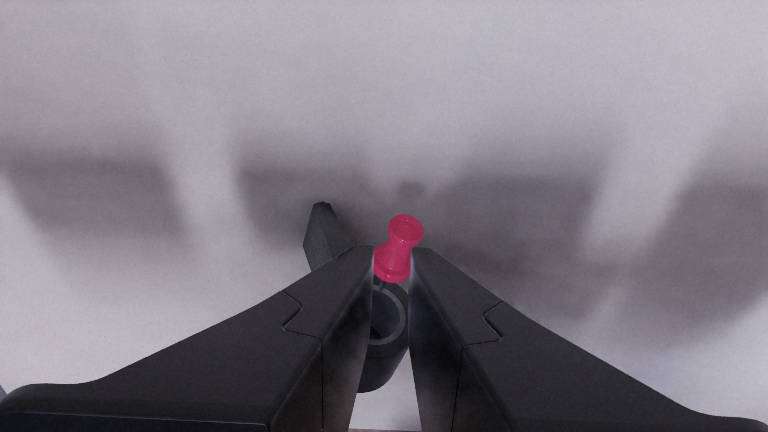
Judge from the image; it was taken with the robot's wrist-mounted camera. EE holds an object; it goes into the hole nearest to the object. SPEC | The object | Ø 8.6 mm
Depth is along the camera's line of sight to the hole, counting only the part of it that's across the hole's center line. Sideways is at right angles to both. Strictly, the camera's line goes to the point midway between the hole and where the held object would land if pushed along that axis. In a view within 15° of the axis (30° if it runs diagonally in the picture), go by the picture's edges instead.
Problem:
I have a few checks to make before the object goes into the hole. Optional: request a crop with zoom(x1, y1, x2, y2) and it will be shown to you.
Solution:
zoom(260, 200, 460, 400)
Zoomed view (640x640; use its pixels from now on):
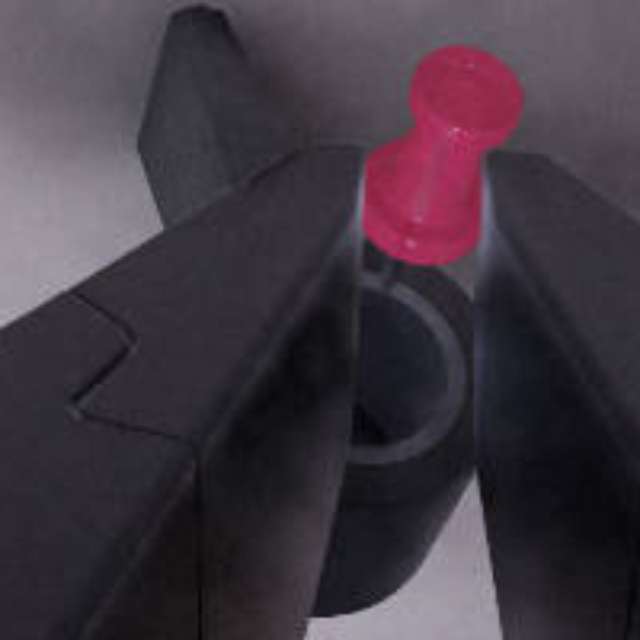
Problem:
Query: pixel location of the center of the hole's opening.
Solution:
[358, 363]
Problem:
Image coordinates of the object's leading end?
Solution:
[379, 300]
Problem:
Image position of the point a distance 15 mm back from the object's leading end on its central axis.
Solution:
[435, 169]
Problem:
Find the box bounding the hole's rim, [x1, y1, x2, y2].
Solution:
[269, 285, 446, 446]
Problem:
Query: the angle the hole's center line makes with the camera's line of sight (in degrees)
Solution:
33
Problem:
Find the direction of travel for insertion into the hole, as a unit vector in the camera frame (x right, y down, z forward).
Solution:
[-0.25, 0.62, 0.75]
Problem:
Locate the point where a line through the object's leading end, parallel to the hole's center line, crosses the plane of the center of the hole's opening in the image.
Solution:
[375, 309]
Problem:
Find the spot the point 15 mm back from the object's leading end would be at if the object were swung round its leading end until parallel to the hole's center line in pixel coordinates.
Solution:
[437, 171]
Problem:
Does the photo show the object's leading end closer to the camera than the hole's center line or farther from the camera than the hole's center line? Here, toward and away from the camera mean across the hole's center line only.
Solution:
Farther
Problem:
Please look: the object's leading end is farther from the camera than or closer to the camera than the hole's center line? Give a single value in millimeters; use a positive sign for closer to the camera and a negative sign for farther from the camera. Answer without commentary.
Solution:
-4.5
